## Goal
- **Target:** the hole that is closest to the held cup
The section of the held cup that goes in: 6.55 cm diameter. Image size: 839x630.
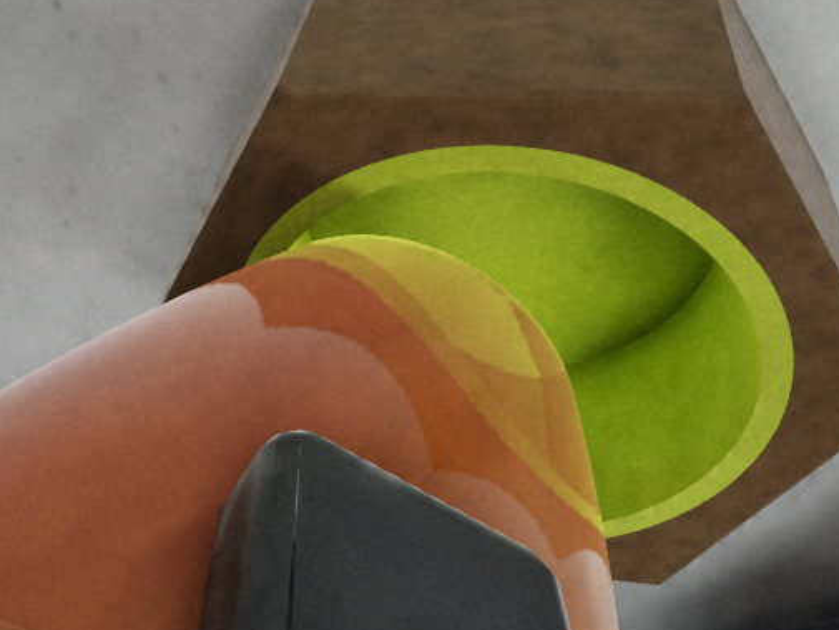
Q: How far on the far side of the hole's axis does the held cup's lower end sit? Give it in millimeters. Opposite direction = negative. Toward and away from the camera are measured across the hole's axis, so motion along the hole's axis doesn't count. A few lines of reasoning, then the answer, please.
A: Leading end at (390, 400), hole at (495, 374)
Gap along the axis ≈ 10.8 mm
Pushed straight in, it lands at (400, 343)
Its miss has a component of 17.2 px closer to the camera
Scale that way ≈ 5.04 px/mm
Offset = 17.2 / 5.04 = 3.4 mm
=> -3.4
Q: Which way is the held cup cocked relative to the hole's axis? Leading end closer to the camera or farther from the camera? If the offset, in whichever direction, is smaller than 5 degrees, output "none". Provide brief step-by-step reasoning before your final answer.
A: Leading end at (390, 400)
10 mm back along its center line: (367, 445)
If it were straight, that would be at (380, 460)
The difference has a component of 11.0 px closer to the camera
At about 5.25 px/mm, that's 11.0 / 5.25 = 2.1 mm
Its rear end leans asin(2.1 / 10) = 12° that way, so its leading end points farther from the camera
=> Farther
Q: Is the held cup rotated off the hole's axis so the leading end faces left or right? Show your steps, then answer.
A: Leading end at (390, 400)
10 mm back along its center line: (367, 445)
If it were straight, that would be at (380, 460)
The difference has a component of 14.7 px left
At about 8.05 px/mm, that's 14.7 / 8.05 = 1.8 mm
Its rear end leans asin(1.8 / 10) = 10° that way, so its leading end points right
=> Right
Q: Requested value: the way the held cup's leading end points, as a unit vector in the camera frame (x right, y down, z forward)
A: [0.36, -0.36, 0.86]
